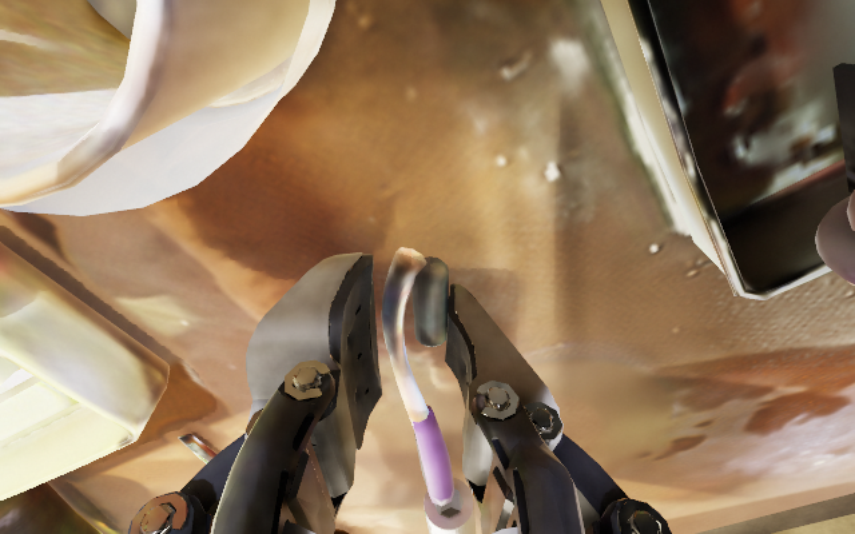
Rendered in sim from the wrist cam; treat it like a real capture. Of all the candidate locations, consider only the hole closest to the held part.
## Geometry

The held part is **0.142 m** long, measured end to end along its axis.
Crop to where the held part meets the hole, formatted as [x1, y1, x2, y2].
[380, 394, 520, 534]
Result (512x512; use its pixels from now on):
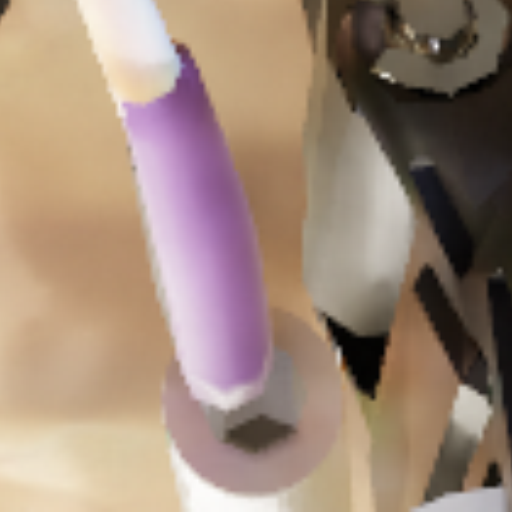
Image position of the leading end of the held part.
(226, 360)
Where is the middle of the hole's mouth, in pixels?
(252, 394)
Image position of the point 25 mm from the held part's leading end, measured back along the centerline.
(209, 260)
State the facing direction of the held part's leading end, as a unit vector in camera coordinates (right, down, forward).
[0.10, 0.82, 0.56]
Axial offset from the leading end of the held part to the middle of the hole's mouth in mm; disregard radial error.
1 mm
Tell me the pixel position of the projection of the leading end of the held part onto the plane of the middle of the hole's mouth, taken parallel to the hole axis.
(227, 362)
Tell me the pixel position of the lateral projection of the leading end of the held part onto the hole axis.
(252, 392)
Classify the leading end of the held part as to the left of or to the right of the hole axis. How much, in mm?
3 mm left
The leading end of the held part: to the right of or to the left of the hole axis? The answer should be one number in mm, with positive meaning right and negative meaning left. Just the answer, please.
-3
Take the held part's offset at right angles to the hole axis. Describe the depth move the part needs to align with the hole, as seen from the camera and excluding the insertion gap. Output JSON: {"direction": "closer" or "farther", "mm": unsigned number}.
{"direction": "closer", "mm": 5}
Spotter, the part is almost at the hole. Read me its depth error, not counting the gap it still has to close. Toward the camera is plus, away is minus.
-5 mm
